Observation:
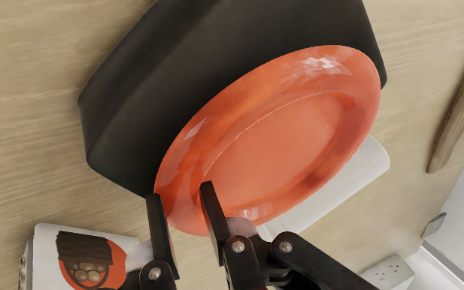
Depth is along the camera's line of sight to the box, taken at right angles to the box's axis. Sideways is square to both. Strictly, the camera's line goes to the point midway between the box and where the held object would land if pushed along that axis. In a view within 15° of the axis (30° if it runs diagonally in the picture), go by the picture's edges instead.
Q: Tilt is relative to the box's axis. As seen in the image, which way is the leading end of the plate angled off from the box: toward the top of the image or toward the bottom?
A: top

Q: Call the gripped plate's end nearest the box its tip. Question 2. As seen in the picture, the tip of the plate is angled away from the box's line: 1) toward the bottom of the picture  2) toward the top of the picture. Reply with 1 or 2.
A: 2

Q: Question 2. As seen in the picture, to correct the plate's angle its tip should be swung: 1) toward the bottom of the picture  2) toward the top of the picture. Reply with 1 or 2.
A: 1

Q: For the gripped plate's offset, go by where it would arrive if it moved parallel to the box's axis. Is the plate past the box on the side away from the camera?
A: Yes

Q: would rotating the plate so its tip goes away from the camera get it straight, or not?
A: yes

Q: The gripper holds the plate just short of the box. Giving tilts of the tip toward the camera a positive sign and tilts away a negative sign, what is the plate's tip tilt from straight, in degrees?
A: +11°

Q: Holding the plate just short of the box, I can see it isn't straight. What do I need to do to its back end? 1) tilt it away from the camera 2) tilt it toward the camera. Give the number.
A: 2

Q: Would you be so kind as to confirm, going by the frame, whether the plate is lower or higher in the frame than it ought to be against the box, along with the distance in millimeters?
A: Lower, 14.4 mm

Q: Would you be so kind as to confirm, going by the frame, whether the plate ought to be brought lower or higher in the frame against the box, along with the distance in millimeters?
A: Higher, 14.4 mm

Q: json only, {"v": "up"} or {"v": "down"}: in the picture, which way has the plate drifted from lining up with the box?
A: {"v": "down"}
